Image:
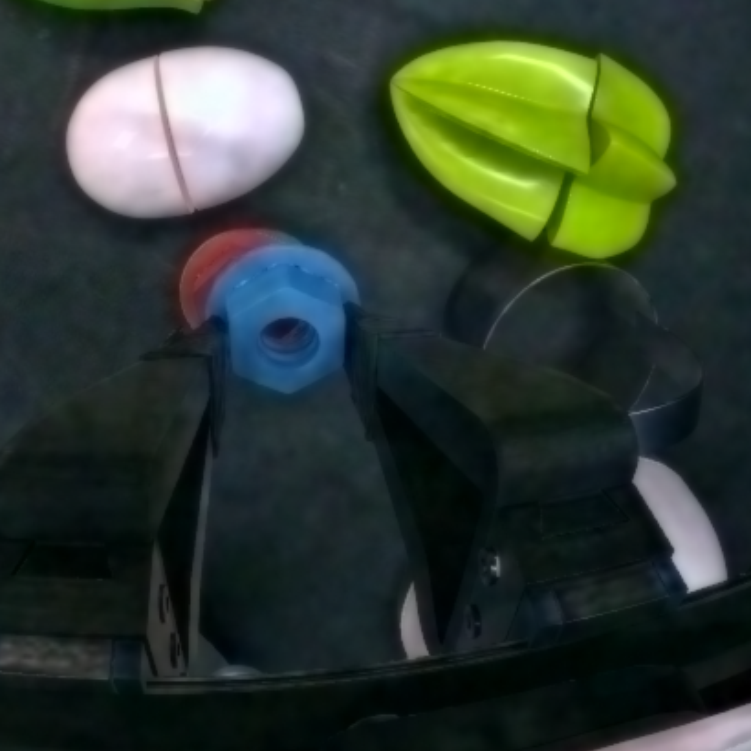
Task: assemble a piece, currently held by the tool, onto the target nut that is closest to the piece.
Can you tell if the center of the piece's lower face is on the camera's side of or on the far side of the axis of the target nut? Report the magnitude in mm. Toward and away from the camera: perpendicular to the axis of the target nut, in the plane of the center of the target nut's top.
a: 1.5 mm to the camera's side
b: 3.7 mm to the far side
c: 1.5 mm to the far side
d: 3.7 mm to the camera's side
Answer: d
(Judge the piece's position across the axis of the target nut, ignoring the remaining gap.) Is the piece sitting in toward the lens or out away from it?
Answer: in
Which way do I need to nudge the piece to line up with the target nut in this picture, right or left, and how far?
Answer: Left, 8.2 mm
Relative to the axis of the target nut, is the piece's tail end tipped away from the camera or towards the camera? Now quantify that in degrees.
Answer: 11° away
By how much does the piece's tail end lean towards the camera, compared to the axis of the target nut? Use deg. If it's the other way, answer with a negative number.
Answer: -11
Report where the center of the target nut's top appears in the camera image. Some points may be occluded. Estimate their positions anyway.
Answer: [247, 309]
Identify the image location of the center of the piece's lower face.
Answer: [282, 311]
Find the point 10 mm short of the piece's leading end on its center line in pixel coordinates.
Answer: [286, 336]
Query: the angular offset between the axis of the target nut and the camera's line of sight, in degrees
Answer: 20
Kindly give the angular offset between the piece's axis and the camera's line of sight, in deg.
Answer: 32
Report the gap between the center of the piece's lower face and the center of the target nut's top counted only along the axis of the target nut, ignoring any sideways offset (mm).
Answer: 13.1
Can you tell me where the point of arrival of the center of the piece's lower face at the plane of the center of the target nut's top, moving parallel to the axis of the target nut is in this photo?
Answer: [279, 291]
